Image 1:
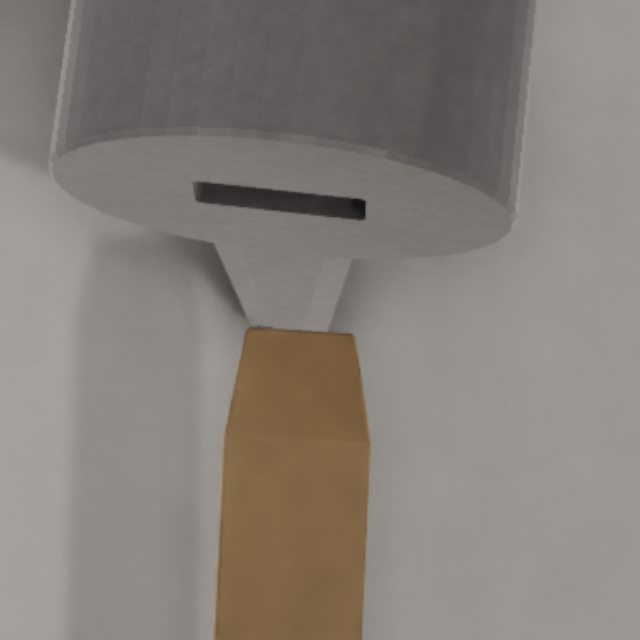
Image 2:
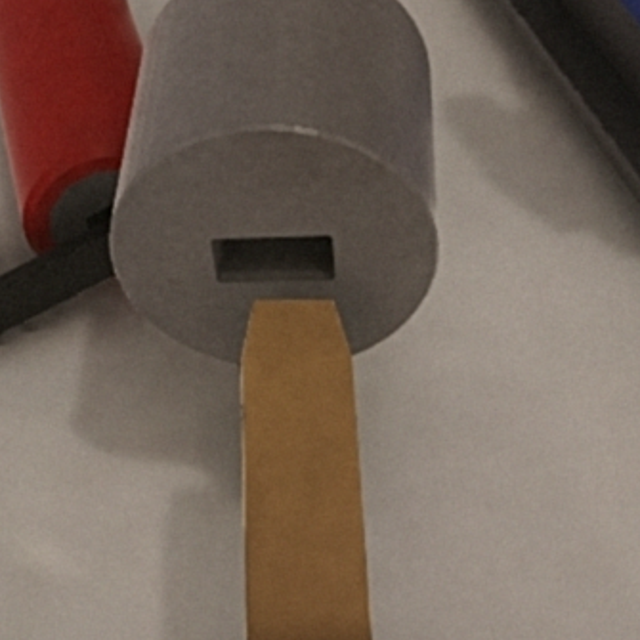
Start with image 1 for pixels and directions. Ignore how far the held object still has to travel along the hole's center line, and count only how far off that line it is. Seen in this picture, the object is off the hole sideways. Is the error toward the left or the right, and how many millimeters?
Toward the right, 3.0 mm

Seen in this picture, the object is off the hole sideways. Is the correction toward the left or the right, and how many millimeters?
Toward the left, 3.0 mm

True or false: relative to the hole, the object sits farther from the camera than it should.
False

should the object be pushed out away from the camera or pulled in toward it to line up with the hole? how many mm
pushed out away from the camera, 4.7 mm

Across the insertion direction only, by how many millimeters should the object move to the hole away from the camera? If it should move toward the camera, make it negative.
+4.7 mm

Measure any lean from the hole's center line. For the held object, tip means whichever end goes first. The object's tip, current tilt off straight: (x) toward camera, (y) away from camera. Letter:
x

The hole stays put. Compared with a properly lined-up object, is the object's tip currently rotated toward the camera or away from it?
The tip is rotated 8° toward the camera.

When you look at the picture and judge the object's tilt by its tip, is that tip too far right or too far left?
The tip is too far left.
